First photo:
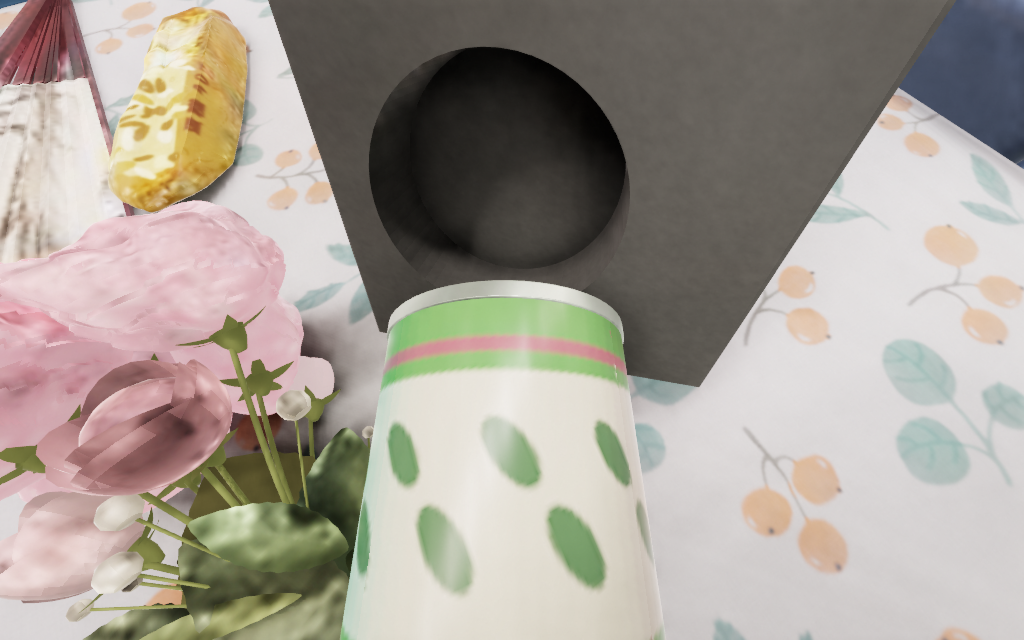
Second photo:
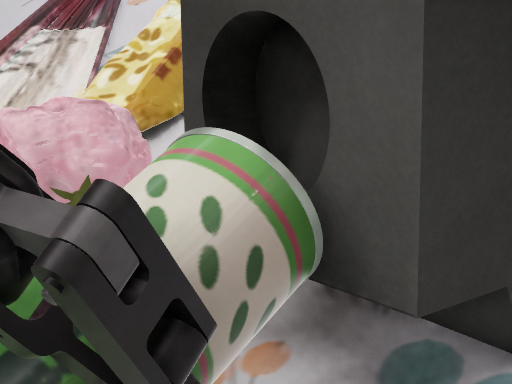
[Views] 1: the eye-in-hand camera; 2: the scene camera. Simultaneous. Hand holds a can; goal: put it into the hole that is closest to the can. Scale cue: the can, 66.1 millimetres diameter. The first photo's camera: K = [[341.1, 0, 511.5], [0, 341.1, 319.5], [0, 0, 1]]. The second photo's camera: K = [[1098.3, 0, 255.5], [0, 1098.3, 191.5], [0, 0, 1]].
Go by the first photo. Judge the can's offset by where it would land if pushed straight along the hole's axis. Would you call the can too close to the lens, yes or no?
No

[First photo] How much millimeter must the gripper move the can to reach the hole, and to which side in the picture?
16.6 mm to the left

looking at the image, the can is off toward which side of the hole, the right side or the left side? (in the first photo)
the right side

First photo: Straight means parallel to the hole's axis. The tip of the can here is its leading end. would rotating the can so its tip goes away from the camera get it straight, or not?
yes

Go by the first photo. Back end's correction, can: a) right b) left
b

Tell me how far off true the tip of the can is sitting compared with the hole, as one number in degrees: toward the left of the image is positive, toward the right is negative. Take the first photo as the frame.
18°

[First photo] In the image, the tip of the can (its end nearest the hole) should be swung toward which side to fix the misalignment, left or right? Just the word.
right
